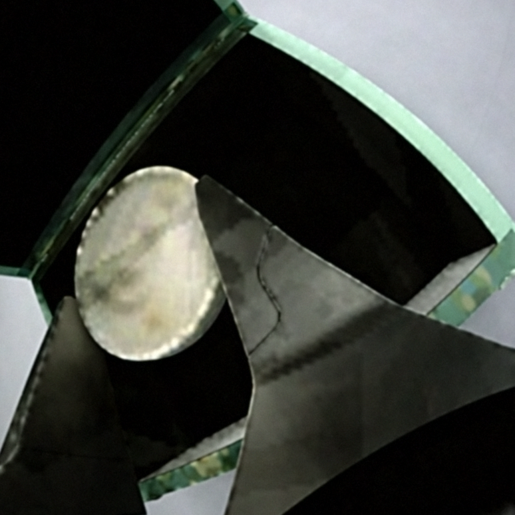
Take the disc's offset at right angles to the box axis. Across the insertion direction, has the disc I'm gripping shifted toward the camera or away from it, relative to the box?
It has shifted away from the camera.

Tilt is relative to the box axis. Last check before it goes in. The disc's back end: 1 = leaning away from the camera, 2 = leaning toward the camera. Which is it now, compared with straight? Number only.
1

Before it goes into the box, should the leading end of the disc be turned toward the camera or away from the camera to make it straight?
away

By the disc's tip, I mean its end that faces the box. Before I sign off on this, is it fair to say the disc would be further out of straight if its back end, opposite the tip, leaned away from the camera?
Yes

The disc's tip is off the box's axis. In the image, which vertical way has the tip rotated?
Down
